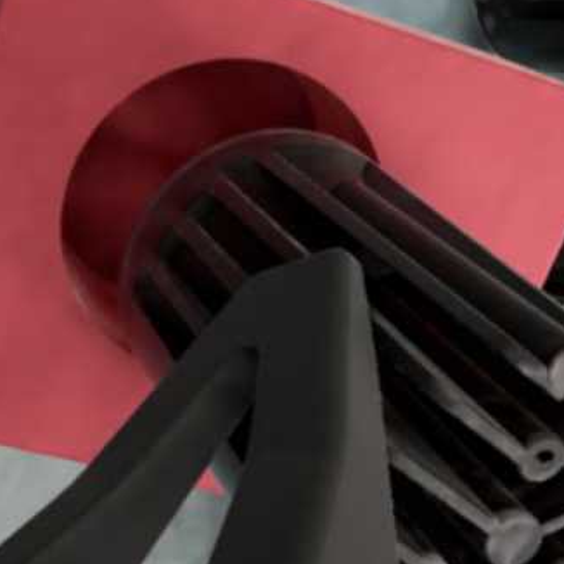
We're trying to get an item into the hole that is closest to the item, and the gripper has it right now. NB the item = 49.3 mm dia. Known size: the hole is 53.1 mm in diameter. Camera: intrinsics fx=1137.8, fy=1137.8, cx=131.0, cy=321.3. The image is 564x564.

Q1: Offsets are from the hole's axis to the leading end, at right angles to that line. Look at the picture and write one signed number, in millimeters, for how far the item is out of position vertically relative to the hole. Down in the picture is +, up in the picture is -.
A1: +8.0 mm

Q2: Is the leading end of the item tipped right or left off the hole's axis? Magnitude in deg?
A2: 5° left

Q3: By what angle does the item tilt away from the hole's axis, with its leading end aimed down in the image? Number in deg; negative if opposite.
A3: -1
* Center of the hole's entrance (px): (225, 225)
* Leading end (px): (266, 278)
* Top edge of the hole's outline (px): (231, 58)
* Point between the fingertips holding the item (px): (433, 383)
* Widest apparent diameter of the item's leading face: 309 px
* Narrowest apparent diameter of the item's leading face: 267 px
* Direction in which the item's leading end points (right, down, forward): [-0.23, -0.39, 0.89]
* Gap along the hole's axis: 3.7 mm
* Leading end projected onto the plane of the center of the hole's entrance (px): (260, 270)
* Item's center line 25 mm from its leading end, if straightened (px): (311, 340)
